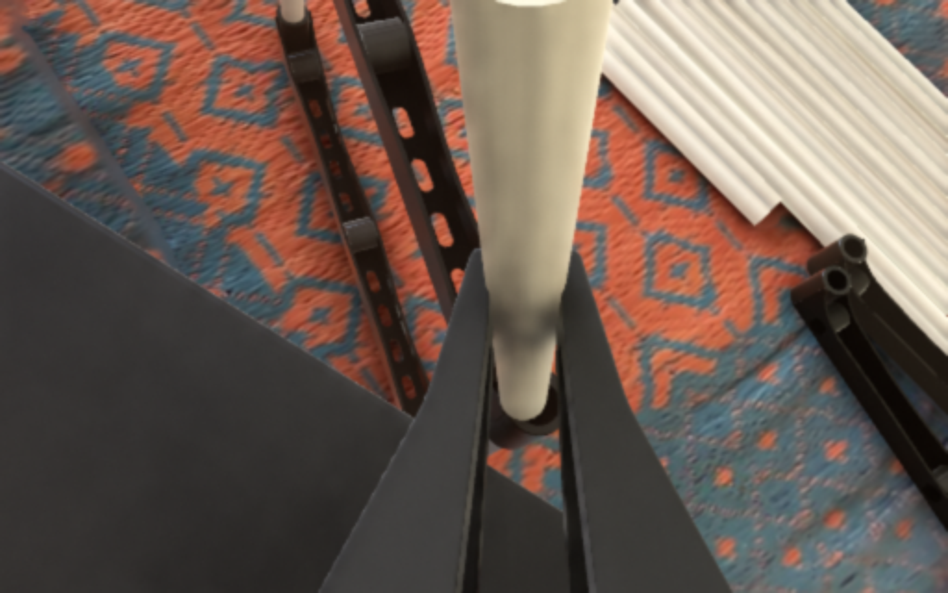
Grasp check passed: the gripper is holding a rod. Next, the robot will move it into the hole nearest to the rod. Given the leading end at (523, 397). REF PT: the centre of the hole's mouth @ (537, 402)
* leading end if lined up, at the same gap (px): (542, 399)
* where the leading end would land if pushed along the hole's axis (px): (519, 400)
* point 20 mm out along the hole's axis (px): (556, 389)
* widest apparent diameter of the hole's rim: 46 px
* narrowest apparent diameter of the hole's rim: 43 px
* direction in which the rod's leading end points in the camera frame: [0.06, 0.32, 0.95]
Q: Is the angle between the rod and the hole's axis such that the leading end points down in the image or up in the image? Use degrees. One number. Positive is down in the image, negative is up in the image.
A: 0
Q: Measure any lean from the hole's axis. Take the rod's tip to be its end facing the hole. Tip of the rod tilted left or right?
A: Right
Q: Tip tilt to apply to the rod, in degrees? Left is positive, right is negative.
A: +13°
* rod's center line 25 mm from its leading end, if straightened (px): (546, 378)
